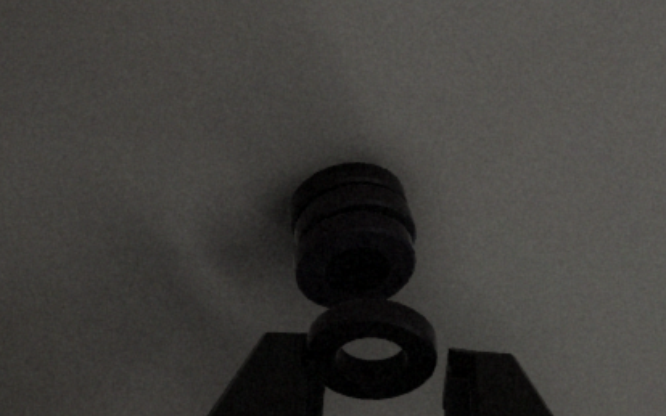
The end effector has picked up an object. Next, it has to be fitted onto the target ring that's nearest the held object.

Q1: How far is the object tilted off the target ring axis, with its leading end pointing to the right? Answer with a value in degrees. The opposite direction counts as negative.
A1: 11.1
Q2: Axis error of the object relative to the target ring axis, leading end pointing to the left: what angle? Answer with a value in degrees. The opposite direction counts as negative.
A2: -11.1
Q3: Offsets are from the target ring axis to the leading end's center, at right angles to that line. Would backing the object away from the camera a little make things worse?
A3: No
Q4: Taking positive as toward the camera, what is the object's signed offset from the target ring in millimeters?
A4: +3.3 mm
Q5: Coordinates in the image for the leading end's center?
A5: (372, 338)
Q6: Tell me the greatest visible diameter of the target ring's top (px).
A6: 122
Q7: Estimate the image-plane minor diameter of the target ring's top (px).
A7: 81
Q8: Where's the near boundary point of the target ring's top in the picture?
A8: (347, 230)
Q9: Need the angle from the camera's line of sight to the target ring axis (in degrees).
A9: 48.5
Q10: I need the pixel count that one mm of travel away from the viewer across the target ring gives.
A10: 8.5
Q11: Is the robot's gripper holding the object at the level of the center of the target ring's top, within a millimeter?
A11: no
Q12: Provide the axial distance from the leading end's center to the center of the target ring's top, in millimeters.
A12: 9.6
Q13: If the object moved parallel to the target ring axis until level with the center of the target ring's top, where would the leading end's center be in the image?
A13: (350, 243)
